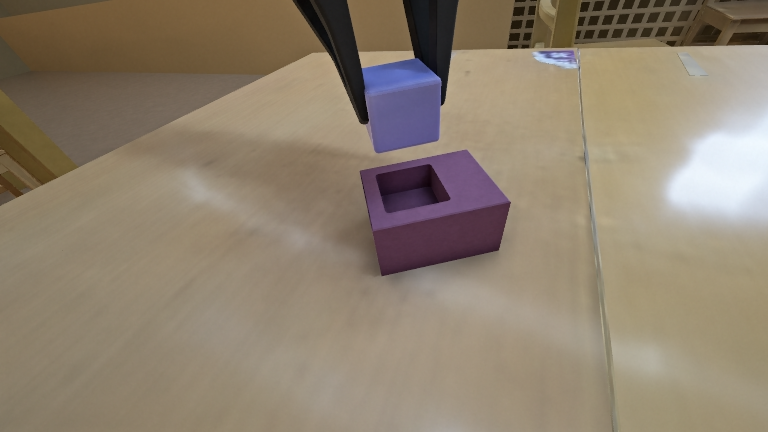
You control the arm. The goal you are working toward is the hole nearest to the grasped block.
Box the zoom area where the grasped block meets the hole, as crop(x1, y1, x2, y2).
crop(290, 0, 520, 230)
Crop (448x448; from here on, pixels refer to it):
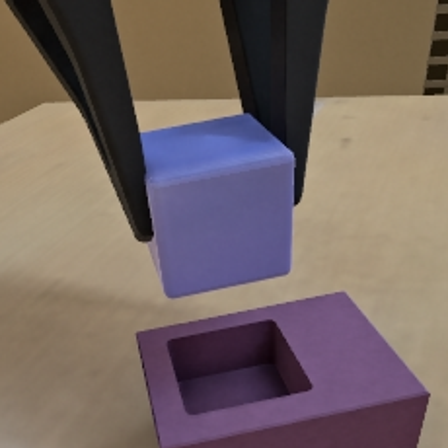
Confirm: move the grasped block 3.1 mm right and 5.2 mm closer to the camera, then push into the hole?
Yes. It's already straight, so go ahead.
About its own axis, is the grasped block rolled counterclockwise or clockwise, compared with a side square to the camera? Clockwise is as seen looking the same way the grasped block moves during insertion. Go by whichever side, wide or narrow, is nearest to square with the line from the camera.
Counterclockwise
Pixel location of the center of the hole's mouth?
(234, 363)
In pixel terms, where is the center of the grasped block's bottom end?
(213, 259)
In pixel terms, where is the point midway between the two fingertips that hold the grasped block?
(217, 225)
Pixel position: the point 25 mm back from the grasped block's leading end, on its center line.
(205, 147)
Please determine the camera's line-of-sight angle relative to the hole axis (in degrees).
53°
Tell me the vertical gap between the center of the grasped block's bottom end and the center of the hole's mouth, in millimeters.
27.2 mm
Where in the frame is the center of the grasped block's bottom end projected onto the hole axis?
(228, 268)
